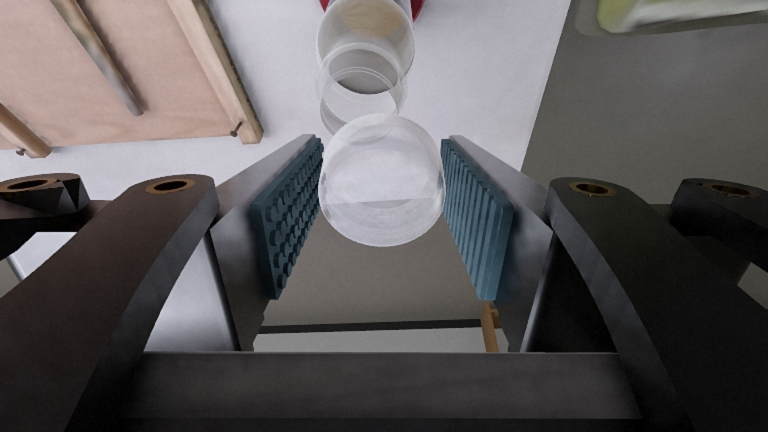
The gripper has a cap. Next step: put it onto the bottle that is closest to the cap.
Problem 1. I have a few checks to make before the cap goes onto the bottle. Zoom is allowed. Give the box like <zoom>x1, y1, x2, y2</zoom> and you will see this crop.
<zoom>260, 20, 470, 230</zoom>
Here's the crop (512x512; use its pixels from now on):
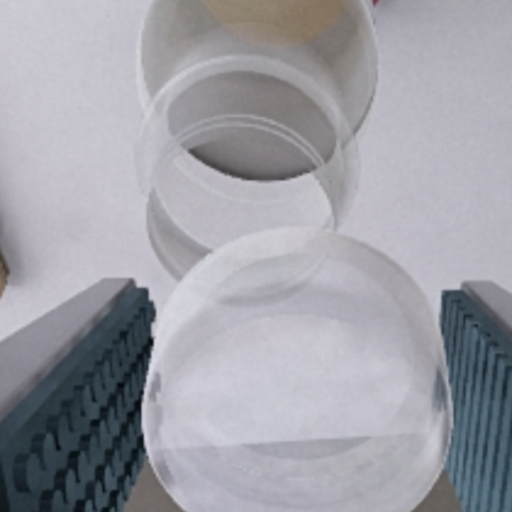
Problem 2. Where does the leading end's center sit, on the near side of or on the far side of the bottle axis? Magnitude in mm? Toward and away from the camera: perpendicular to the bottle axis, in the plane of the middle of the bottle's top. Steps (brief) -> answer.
Leading end at [299, 366], bottle at [242, 221]
Gap along the axis ≈ 33.4 mm
Pushed straight on, it lands at [302, 239]
Its miss has a component of 12.5 px to the far side
Scale that way ≈ 5.08 px/mm
Offset = 12.5 / 5.08 = 2.5 mm
Final answer: 2.5 mm to the far side
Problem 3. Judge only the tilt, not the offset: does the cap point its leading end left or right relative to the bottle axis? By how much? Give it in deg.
1 degree right
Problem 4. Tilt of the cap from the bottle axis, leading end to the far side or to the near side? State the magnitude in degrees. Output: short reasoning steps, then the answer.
Leading end at [299, 366]
20 mm back along its center line: [296, 441]
If it were straight, that would be at [296, 468]
The difference has a component of 24.1 px to the near side
At about 5.16 px/mm, that's 24.1 / 5.16 = 4.7 mm
Its back end leans asin(4.7 / 20) = 14° that way, so its leading end points to the far side
Final answer: 14 degrees to the far side
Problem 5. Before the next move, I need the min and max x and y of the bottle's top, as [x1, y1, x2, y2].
[145, 126, 336, 299]
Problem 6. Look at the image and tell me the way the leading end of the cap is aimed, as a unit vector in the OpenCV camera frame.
[0.01, -0.59, 0.80]
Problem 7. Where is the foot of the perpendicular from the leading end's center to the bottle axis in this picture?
[226, 347]
